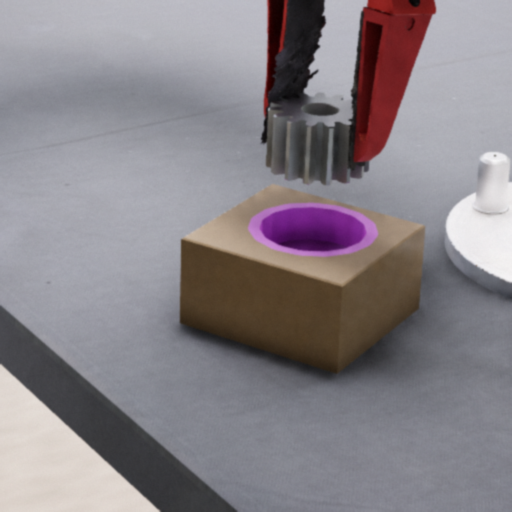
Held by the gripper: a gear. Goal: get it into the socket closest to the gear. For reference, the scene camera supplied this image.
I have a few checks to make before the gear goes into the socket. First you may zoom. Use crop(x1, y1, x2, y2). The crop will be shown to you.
crop(200, 110, 410, 320)
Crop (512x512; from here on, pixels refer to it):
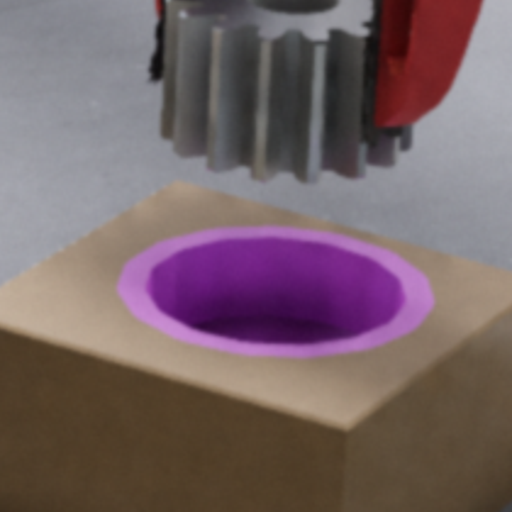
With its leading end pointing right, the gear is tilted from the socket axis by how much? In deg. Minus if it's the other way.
0
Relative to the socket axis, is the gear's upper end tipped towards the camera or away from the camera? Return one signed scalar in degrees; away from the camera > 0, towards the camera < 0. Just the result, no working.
1
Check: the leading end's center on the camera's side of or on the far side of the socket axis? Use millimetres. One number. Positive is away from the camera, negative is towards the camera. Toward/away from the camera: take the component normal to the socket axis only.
7.1
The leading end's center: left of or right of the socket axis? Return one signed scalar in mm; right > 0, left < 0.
0.4
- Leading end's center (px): (285,137)
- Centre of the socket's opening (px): (275,289)
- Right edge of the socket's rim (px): (406,296)
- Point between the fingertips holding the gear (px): (277,84)
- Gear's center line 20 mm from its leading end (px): (292,26)
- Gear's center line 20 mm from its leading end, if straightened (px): (291,27)
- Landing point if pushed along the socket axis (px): (278,272)
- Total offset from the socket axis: 7.1 mm
